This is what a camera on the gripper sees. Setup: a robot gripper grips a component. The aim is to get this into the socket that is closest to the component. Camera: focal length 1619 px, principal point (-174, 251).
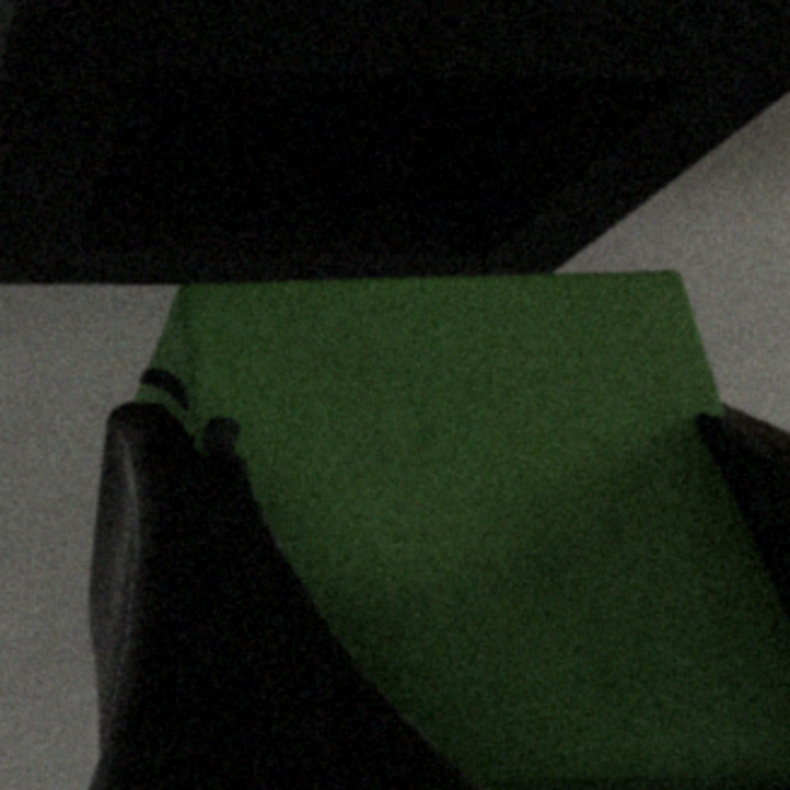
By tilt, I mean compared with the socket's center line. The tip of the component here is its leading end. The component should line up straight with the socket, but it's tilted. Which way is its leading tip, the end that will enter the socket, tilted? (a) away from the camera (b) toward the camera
a
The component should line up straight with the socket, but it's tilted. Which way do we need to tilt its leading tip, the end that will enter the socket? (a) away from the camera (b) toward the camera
b
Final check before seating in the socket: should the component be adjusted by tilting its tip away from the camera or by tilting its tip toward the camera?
It should be adjusted by tilting its tip 9° toward the camera.
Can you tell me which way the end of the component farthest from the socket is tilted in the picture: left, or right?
Right
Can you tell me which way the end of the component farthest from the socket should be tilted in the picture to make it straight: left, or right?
Left
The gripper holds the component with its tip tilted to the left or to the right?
The tip is tilted to the left.
